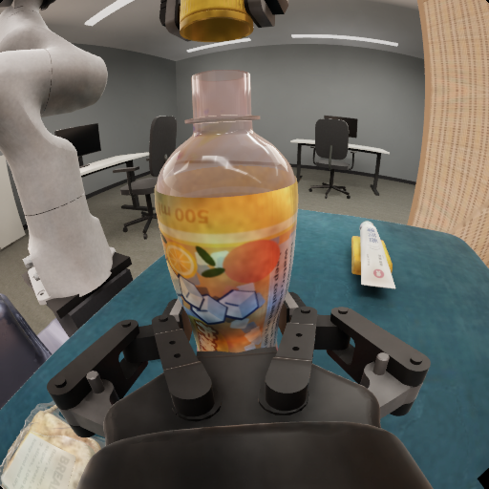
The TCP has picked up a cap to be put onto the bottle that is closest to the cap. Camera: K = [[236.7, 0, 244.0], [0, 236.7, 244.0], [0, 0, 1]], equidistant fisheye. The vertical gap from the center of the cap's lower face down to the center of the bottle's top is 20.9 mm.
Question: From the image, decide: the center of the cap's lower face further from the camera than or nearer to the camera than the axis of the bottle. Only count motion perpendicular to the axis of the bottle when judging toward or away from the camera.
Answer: nearer
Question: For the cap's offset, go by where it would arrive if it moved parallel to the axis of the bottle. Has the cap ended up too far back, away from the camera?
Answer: No
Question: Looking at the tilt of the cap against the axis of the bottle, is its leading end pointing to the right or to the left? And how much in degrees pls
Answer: right, 0.4 degrees
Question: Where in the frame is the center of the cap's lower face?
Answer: x=216, y=31
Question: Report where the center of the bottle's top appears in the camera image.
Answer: x=220, y=75
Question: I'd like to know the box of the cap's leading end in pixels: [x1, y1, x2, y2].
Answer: [179, 16, 253, 42]
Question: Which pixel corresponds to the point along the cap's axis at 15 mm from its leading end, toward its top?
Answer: x=216, y=3
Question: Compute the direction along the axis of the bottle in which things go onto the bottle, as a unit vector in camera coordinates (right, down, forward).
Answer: [0.02, 0.88, 0.48]
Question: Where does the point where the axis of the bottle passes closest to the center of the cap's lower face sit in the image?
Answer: x=220, y=34
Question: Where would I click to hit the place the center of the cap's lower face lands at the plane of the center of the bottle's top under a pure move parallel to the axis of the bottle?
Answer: x=217, y=74
